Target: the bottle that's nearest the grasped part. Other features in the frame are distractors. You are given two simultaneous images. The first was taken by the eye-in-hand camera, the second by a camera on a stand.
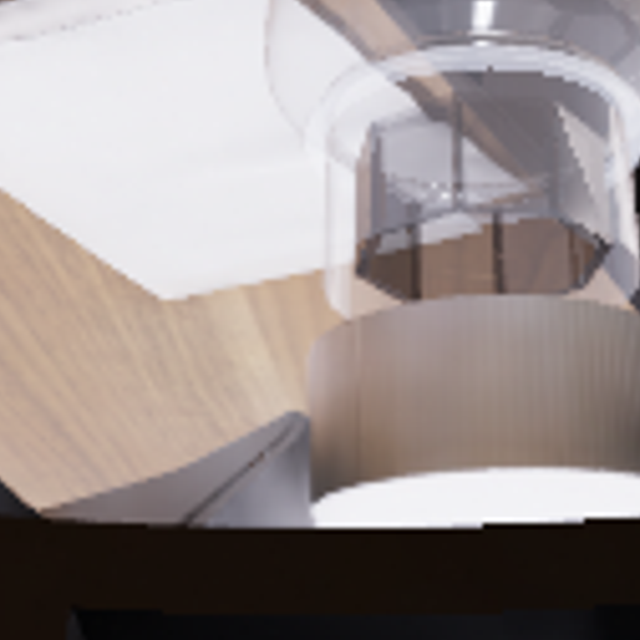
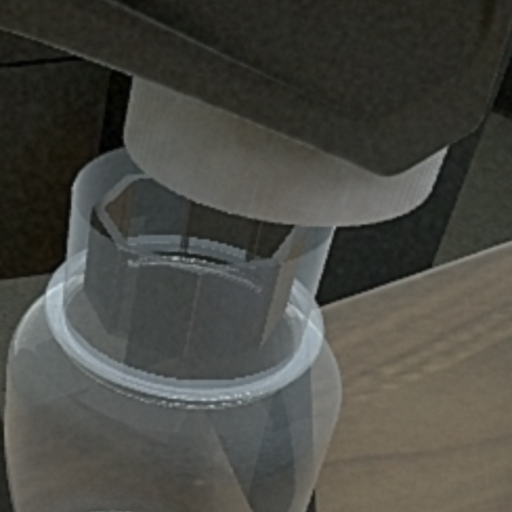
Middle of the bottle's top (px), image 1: (480,263)
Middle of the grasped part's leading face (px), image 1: (486,357)
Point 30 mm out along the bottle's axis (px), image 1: (491,542)
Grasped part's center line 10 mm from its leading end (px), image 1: (490,446)
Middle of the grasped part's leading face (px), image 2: (272,153)
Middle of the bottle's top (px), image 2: (198,216)
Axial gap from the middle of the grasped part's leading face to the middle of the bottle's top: 6.4 mm
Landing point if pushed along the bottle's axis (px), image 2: (262,198)
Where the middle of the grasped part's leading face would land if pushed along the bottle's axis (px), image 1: (484,303)

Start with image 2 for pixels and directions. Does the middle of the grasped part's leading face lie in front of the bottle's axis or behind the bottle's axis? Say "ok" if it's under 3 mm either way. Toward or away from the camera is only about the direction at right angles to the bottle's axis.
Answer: Behind

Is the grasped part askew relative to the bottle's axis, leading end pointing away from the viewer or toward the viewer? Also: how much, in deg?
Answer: 2° toward

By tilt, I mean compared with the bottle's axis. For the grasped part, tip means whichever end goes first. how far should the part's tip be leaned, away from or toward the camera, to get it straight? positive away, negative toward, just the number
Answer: +2°

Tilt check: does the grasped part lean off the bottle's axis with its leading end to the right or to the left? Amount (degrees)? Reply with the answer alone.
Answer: 2° left
